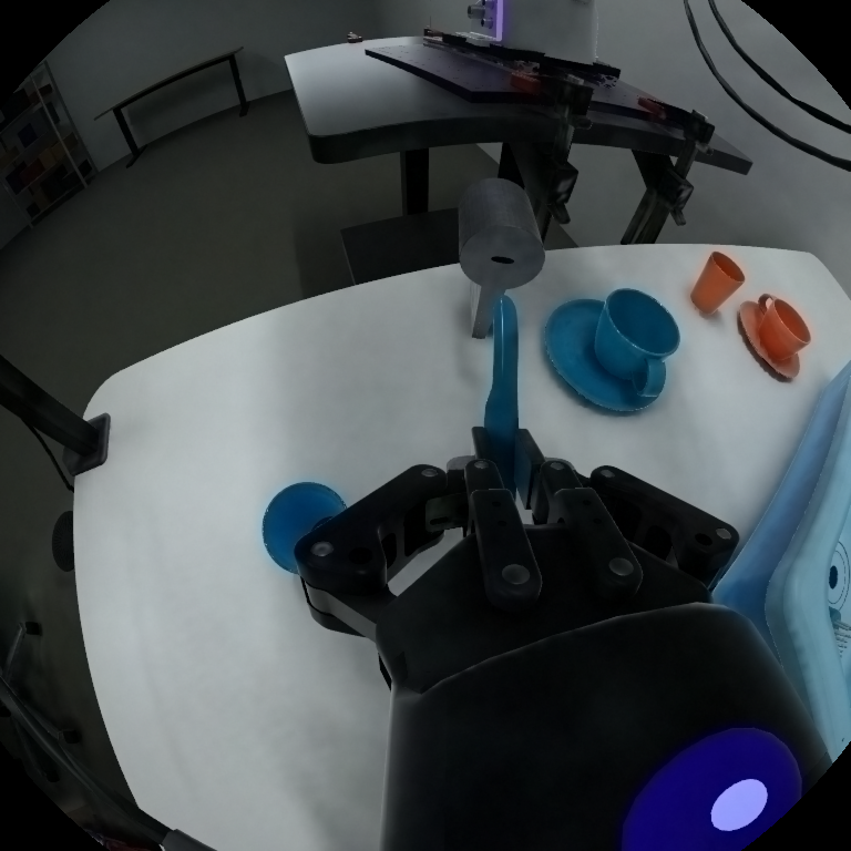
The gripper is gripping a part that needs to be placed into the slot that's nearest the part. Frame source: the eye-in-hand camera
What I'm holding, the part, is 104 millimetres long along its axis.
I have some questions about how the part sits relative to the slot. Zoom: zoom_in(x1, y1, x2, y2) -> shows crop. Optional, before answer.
zoom_in(420, 170, 630, 380)
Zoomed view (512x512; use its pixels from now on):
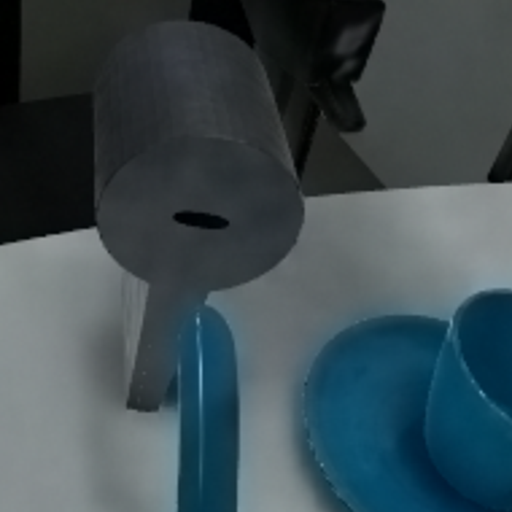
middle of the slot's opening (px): [201, 220]
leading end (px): [205, 307]
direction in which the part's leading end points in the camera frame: [0.04, -1.00, 0.03]
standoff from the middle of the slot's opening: 33.7 mm
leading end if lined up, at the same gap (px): [214, 324]
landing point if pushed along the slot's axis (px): [192, 203]
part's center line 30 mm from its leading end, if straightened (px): [218, 425]
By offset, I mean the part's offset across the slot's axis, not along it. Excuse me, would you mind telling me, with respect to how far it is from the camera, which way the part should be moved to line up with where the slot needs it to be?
Farther from the camera
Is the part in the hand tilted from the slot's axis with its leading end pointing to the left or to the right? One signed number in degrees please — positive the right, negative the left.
5
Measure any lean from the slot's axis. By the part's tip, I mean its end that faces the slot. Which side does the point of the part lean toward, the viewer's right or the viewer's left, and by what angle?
The viewer's right, 5°
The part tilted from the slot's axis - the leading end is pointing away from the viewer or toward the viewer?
toward
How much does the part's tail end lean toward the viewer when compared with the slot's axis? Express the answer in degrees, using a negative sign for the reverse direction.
-22
